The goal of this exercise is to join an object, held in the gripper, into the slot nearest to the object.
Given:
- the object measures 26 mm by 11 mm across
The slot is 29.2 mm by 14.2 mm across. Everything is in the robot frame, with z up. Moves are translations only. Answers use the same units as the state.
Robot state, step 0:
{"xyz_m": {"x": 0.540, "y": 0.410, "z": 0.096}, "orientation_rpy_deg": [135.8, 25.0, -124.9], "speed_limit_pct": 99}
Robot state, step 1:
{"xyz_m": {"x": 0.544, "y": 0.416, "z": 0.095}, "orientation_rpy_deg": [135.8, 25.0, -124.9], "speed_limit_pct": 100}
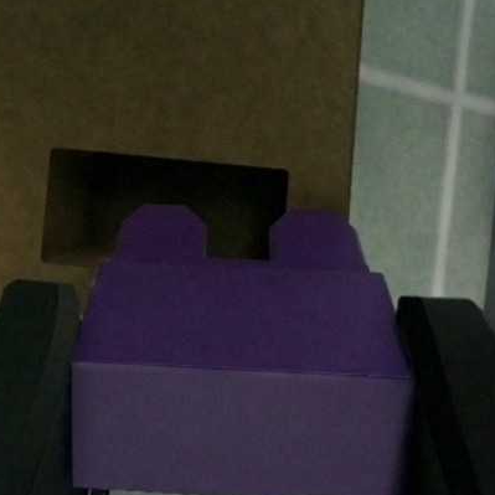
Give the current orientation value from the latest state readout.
[135.8, 25.0, -124.9]

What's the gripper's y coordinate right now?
0.416 m

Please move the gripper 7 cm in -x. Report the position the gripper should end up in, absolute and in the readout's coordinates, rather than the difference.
{"x": 0.474, "y": 0.416, "z": 0.095}
